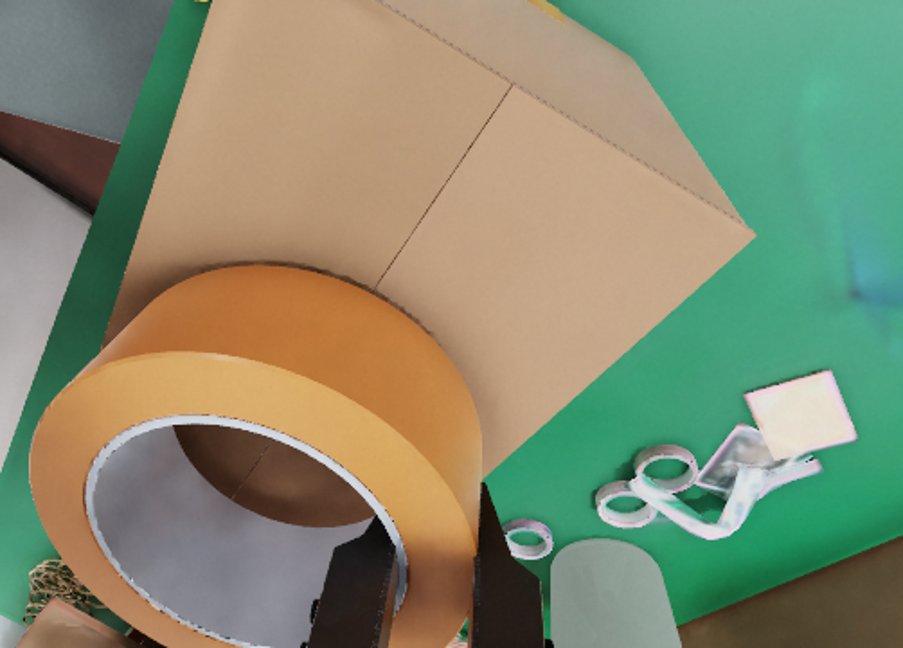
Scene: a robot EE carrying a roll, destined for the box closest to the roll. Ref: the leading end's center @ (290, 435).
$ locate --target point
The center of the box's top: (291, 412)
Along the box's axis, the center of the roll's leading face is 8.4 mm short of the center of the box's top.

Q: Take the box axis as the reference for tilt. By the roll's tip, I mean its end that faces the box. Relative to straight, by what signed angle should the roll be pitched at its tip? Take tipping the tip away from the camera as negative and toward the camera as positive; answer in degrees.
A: +5.1°

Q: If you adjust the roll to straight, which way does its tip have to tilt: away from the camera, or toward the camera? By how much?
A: Toward the camera, 5.1 degrees
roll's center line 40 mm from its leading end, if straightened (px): (245, 552)
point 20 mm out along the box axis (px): (271, 460)
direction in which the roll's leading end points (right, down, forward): [0.22, -0.50, 0.84]
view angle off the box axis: 47.0°

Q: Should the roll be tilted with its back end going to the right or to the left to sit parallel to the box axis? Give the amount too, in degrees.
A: right, 1.8°

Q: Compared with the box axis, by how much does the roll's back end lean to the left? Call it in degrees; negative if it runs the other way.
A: 1.8
